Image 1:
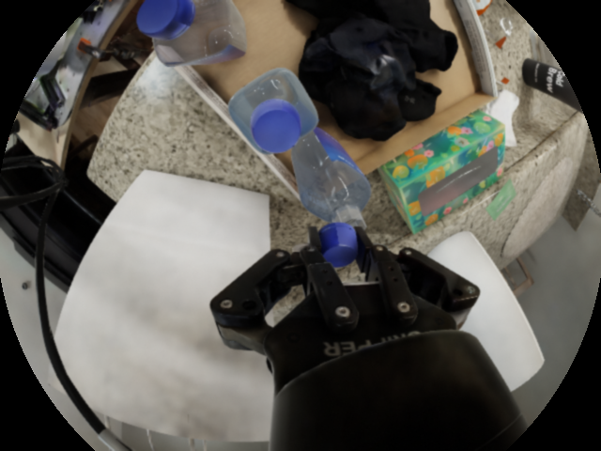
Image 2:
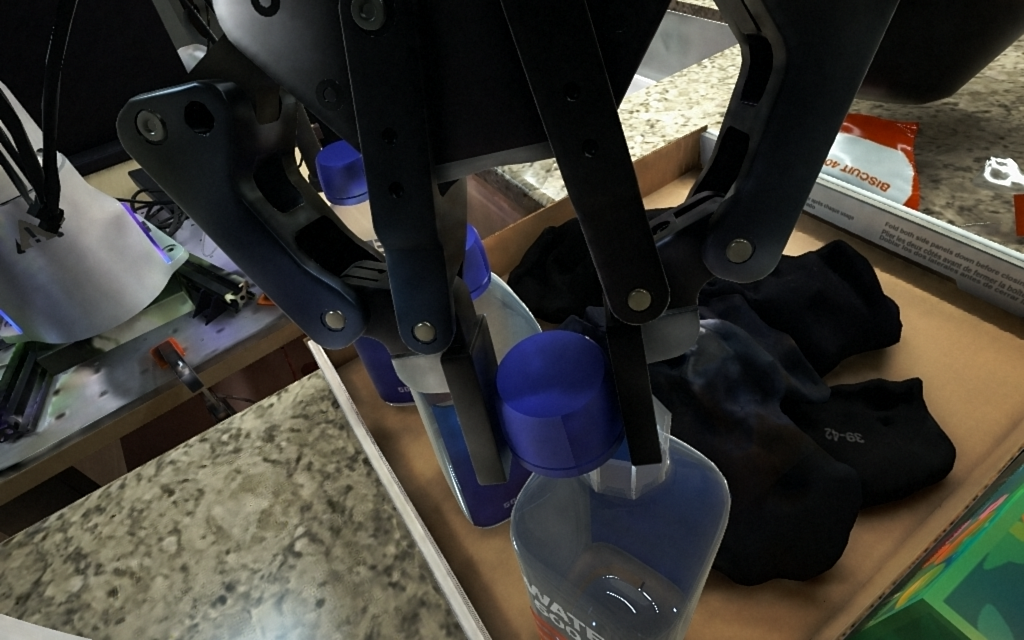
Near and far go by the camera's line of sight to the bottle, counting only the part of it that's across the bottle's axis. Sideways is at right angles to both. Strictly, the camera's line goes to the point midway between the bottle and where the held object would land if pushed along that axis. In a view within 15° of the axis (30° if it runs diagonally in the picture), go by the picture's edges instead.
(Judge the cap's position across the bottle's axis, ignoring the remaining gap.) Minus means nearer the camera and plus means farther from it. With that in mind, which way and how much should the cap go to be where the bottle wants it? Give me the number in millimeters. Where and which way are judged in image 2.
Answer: +2 mm

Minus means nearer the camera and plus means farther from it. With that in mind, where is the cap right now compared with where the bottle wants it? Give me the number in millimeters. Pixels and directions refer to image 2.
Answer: -2 mm

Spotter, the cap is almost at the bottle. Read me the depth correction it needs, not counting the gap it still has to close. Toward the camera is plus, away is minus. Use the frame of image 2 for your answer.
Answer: -2 mm

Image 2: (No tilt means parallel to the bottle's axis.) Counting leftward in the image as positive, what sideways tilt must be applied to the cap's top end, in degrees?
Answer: -6°

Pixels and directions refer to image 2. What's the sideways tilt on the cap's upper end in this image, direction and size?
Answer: Left, 6°

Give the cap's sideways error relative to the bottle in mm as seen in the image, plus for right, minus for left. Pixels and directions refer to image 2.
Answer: -14 mm
